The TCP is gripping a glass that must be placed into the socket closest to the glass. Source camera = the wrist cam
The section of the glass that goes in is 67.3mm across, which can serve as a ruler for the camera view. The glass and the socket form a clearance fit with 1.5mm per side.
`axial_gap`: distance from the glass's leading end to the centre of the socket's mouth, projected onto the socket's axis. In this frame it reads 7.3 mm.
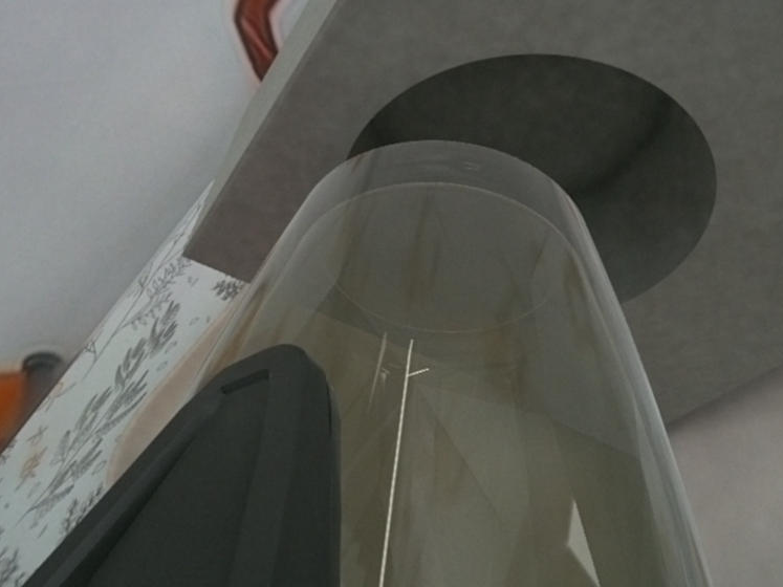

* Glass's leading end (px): (442, 252)
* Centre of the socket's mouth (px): (523, 214)
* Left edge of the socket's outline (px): (341, 213)
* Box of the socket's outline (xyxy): [340, 54, 716, 323]
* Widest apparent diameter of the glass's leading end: 291 px
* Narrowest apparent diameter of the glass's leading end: 202 px
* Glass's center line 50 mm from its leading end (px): (416, 530)
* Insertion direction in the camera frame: [0.04, -0.67, 0.74]
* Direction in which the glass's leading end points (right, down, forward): [0.06, -0.66, 0.75]
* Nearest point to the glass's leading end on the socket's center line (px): (525, 242)
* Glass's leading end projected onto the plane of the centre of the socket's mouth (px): (443, 224)
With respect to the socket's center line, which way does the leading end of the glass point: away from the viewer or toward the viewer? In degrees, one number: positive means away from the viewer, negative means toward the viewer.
+1
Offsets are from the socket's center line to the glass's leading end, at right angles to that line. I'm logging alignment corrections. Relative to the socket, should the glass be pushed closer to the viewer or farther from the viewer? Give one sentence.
It should be pushed closer to the viewer.
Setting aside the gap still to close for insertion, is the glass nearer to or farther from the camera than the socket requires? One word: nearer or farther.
farther
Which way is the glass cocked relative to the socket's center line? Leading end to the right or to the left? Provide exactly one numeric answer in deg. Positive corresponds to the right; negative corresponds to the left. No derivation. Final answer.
+1
